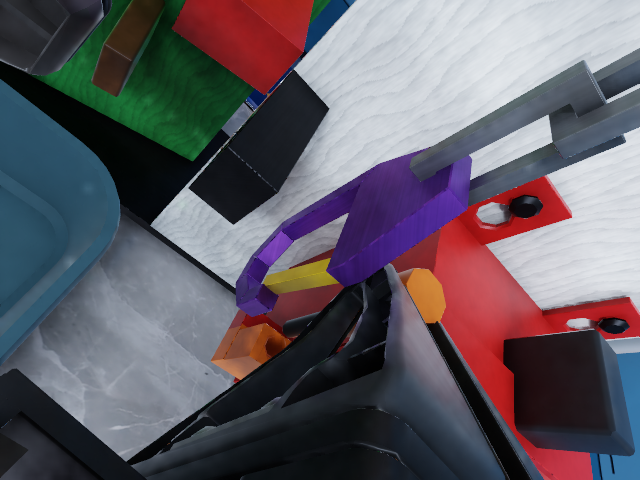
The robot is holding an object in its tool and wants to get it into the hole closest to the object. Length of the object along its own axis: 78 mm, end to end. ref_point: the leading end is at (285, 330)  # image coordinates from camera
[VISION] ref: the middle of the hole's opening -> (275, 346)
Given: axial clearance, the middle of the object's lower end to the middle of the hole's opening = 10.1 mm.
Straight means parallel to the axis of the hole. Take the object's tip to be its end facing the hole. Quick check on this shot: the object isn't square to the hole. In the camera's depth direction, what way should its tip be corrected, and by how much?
Toward the camera, 6°
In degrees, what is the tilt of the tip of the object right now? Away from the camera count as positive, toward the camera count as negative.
+6°
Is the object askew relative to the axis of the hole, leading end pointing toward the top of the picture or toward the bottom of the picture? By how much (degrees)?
0 degrees
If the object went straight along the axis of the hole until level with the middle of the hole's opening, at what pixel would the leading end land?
(272, 333)
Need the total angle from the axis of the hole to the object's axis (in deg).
6
